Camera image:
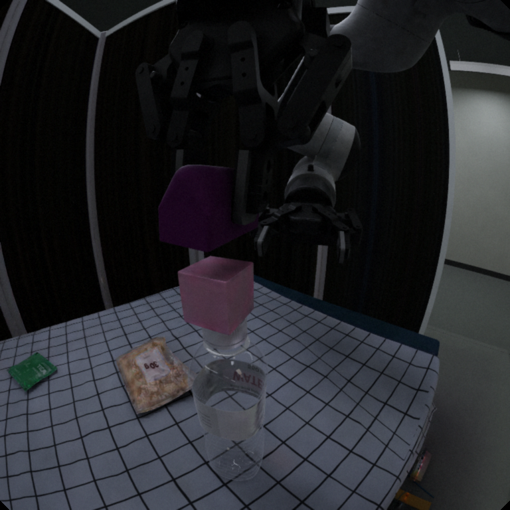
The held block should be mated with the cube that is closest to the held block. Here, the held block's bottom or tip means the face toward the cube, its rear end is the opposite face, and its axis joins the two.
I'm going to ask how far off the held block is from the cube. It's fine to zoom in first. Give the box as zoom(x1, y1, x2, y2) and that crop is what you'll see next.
zoom(90, 150, 280, 340)
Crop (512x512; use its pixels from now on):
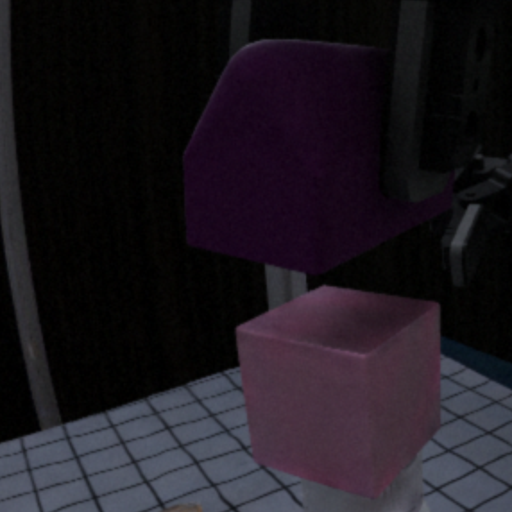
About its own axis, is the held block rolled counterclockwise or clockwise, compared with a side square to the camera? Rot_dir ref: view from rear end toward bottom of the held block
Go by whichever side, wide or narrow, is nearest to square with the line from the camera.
clockwise
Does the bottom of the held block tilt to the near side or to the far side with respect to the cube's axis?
far side
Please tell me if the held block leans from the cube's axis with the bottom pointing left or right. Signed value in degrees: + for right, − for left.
-4
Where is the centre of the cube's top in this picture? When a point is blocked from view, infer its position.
[340, 313]
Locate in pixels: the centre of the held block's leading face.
[334, 223]
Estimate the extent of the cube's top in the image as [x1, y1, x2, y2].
[231, 283, 442, 354]
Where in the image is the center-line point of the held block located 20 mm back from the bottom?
[338, 130]
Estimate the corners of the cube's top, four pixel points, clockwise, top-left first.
[231, 327], [321, 283], [442, 300], [367, 354]
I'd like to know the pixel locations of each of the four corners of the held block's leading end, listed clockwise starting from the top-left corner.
[181, 245], [344, 188], [453, 207], [318, 278]
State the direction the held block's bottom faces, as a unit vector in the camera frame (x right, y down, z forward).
[-0.09, 0.94, 0.34]
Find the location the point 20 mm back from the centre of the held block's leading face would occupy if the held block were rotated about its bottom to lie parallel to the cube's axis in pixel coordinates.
[331, 130]
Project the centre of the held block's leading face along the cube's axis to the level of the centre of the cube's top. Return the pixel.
[338, 313]
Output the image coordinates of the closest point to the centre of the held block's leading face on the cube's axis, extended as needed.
[337, 223]
